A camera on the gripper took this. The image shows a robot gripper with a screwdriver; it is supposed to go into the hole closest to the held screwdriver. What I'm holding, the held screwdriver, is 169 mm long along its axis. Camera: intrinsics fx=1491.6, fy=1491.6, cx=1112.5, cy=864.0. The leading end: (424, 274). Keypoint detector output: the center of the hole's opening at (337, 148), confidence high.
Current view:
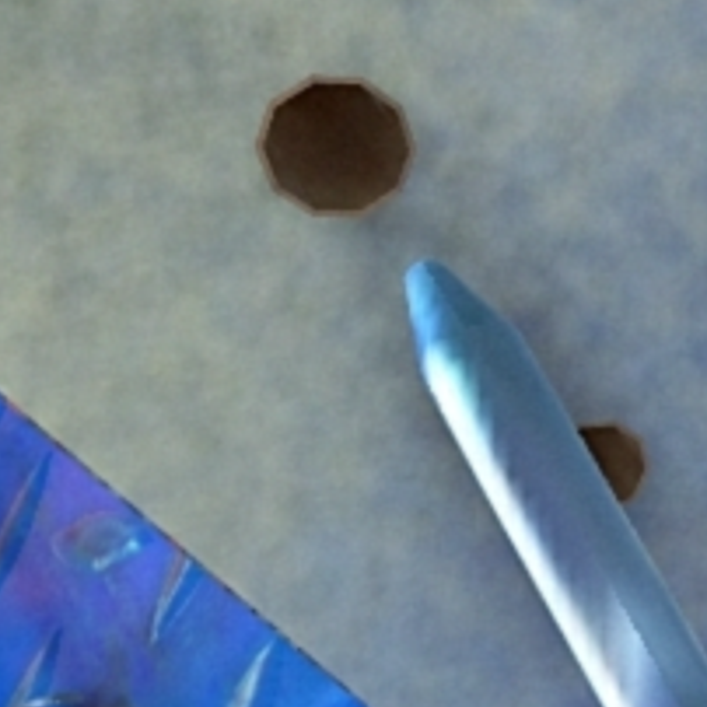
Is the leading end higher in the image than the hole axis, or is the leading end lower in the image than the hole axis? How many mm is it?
lower, 7.0 mm
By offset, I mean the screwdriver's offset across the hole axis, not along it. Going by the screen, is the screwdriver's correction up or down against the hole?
The correction is up on the screen.
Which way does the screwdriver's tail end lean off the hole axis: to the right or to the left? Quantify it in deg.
right, 2°
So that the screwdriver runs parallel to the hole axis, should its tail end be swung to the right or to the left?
left
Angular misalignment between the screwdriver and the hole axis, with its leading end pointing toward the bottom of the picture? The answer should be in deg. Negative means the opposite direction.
-22
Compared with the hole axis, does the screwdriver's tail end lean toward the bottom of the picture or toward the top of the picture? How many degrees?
down, 22°
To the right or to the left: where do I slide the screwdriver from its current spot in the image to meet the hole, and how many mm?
To the left, 1.8 mm
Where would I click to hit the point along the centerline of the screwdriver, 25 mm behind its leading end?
(623, 621)
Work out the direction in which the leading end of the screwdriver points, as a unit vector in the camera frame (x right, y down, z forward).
[-0.52, -0.82, 0.22]
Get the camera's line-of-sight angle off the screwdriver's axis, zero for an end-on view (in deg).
48°
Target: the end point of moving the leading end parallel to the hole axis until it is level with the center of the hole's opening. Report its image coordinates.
(418, 265)
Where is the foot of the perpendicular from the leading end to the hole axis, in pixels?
(343, 157)
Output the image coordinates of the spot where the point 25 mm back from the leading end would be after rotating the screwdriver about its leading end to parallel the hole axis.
(571, 495)
